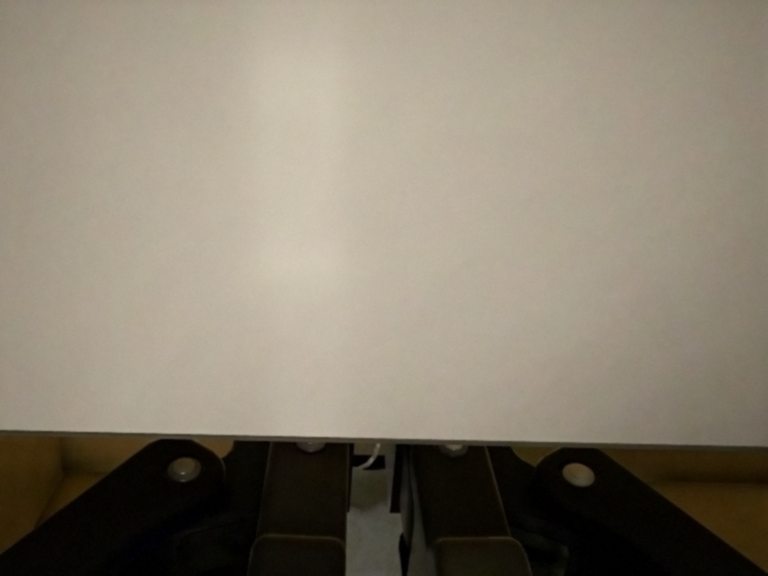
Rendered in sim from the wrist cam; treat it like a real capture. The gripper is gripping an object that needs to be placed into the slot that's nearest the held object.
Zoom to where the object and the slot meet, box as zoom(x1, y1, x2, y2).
zoom(290, 410, 400, 520)
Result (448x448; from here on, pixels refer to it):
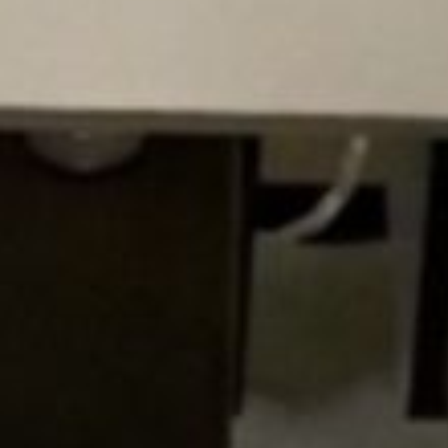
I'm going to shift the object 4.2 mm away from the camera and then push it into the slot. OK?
Not yet. Swing the object's rear end 8 deg towards the camera, pivoting on its leading end. Then make that move, and push it straight in.
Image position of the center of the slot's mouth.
[275, 212]
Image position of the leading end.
[274, 249]
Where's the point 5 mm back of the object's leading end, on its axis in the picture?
[280, 162]
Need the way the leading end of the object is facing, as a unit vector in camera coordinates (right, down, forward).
[-0.07, 0.97, 0.24]
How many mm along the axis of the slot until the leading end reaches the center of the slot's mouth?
0.5 mm
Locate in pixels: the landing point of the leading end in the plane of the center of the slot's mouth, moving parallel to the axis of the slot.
[274, 257]
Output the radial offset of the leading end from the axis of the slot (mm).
4.2 mm
